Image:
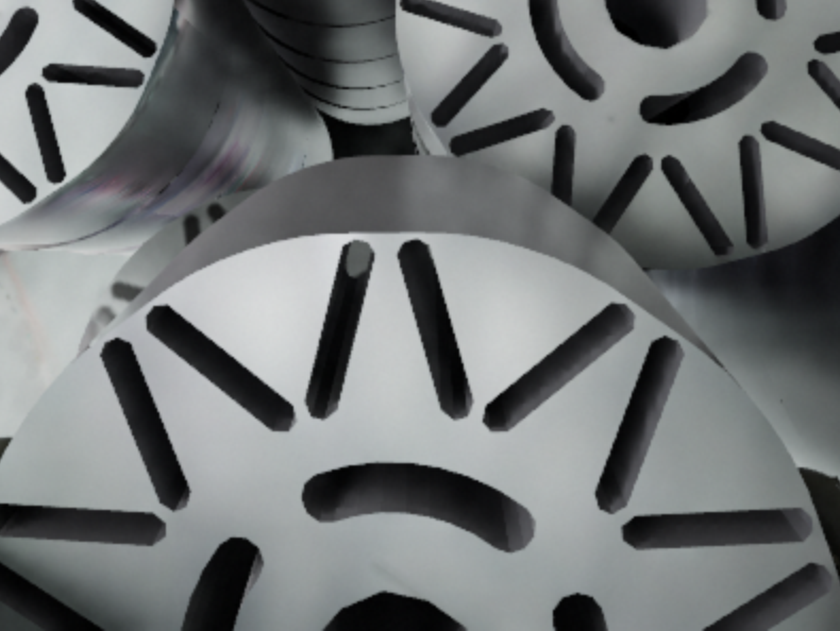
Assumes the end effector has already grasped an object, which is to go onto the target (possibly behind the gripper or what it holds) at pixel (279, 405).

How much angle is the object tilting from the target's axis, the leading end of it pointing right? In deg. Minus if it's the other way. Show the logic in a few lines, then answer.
Leading end at [403, 448]
30 mm back along its center line: [397, 598]
If it were straight, that would be at [393, 514]
The difference has a component of 3.0 px right
At about 10.62 px/mm, that's 3.0 / 10.62 = 0.3 mm
Its back end leans asin(0.3 / 30) = 1° that way, so its leading end points left
Final answer: -1
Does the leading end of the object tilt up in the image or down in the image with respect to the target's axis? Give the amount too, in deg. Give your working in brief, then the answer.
Leading end at [403, 448]
30 mm back along its center line: [397, 598]
If it were straight, that would be at [393, 514]
The difference has a component of 87.8 px down in the image
At about 11.76 px/mm, that's 87.8 / 11.76 = 7.5 mm
Its back end leans asin(7.5 / 30) = 14° that way, so its leading end points up in the image
Final answer: up, 14°
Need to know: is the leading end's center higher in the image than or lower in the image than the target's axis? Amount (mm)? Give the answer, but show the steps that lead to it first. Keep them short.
Leading end at [403, 448], target at [279, 405]
Gap along the axis ≈ 43.6 mm
Pushed straight on, it lands at [411, 395]
Its miss has a component of 11.6 px up in the image
Scale that way ≈ 6.22 px/mm
Offset = 11.6 / 6.22 = 1.9 mm
Final answer: higher, 1.9 mm
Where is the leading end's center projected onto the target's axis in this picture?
[224, 462]
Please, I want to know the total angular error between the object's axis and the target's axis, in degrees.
14°
